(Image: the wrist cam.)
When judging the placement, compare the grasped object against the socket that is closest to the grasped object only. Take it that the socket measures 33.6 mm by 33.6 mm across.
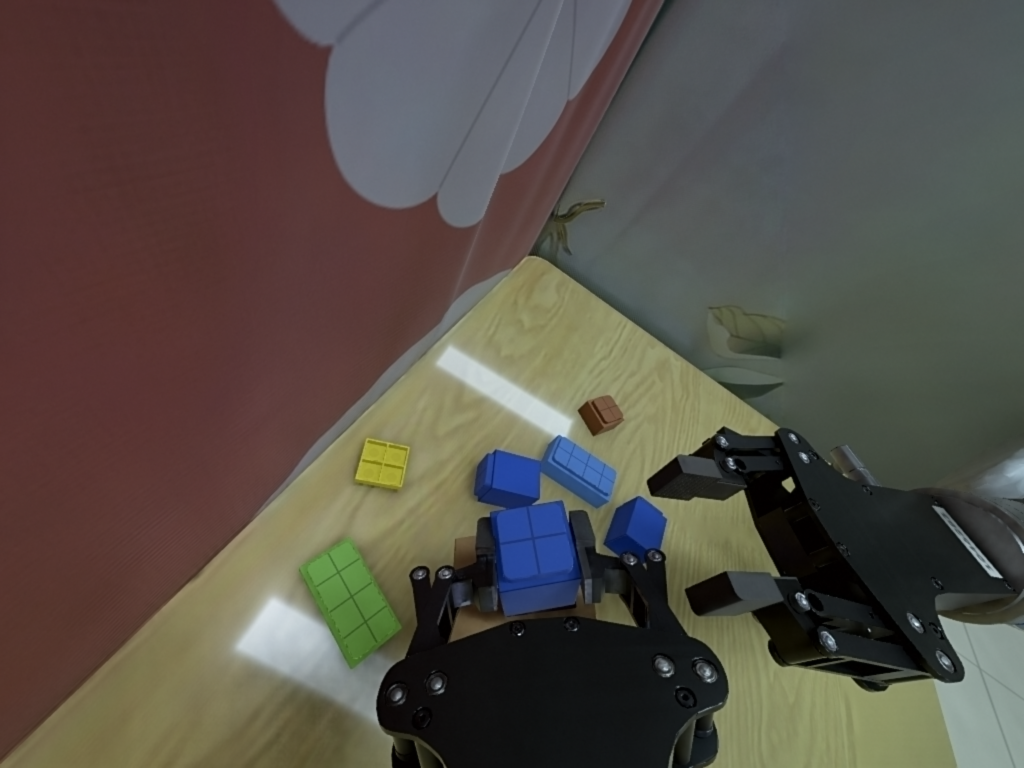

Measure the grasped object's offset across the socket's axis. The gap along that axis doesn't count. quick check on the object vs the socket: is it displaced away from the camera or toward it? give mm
toward the camera, 4.2 mm

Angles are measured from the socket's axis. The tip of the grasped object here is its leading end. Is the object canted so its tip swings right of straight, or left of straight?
Left

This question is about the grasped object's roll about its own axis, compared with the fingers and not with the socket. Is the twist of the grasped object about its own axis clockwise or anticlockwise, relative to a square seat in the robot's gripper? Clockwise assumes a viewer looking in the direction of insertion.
Anticlockwise

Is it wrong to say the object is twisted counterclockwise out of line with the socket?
No

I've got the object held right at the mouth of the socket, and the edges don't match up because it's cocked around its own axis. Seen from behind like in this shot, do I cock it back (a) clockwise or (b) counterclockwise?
a

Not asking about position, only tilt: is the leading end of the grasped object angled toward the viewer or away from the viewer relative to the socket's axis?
Away

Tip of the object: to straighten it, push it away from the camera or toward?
Toward

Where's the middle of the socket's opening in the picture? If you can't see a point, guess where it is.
[537, 575]

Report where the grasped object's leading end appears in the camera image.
[533, 572]

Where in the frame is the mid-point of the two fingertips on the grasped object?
[533, 534]

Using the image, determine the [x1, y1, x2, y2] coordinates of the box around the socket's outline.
[503, 539, 576, 617]

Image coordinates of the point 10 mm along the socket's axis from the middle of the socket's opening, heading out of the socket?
[534, 567]

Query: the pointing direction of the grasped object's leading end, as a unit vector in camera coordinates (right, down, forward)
[0.05, 0.66, 0.75]

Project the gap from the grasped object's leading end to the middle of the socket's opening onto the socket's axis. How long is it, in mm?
14.2 mm

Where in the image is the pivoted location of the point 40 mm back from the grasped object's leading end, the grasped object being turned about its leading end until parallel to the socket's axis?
[518, 530]

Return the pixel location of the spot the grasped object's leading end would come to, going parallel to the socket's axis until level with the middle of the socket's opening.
[538, 584]

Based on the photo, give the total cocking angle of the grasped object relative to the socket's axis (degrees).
11°
